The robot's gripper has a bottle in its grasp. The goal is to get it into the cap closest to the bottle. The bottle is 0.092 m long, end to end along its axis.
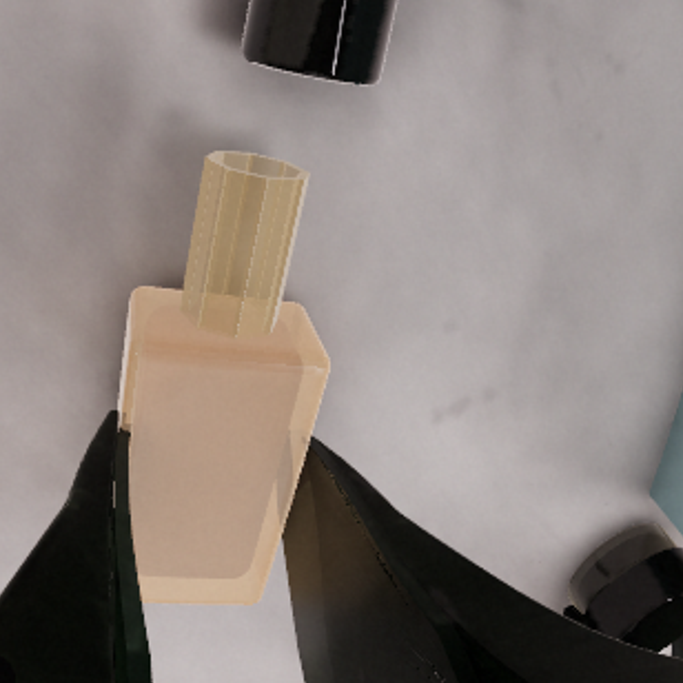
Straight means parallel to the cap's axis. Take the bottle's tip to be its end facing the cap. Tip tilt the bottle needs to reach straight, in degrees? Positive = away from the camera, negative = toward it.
-3°
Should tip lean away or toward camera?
toward
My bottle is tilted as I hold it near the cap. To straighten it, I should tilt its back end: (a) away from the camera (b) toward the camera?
a
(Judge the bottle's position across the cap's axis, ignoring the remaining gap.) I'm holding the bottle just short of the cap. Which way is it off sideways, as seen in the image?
Left.
